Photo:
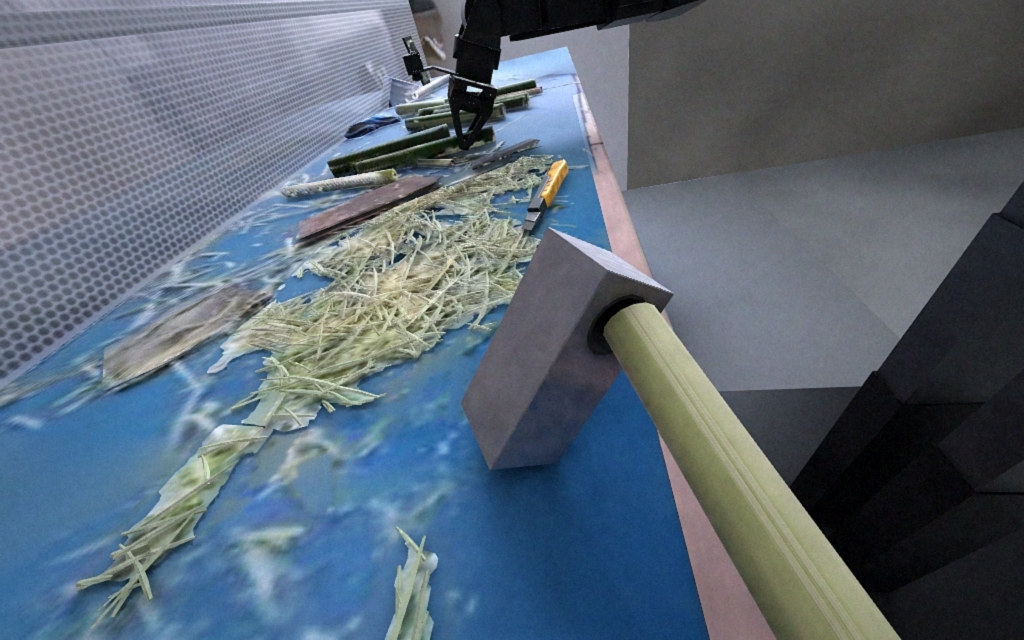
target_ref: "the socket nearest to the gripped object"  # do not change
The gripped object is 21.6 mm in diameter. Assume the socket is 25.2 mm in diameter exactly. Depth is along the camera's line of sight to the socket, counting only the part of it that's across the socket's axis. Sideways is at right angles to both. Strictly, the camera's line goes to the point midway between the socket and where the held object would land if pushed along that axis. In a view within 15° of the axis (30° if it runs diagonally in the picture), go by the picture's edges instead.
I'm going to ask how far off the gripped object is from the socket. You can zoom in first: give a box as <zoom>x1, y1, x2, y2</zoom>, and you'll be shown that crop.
<zoom>550, 230, 910, 590</zoom>
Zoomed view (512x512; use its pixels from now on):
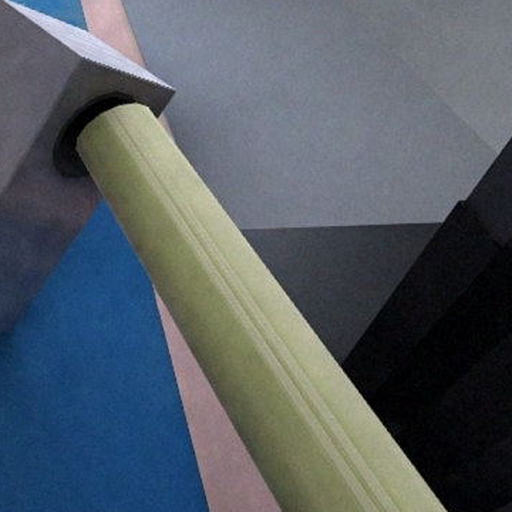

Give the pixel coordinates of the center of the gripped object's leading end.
(113, 132)

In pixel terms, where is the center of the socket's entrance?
(96, 137)

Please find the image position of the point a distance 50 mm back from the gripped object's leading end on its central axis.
(230, 312)

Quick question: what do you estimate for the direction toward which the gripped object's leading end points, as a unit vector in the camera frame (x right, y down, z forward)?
[-0.27, -0.73, 0.64]

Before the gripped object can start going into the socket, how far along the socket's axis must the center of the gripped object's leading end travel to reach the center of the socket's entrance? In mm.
3 mm

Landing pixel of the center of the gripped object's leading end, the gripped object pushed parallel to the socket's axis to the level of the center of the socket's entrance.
(105, 125)
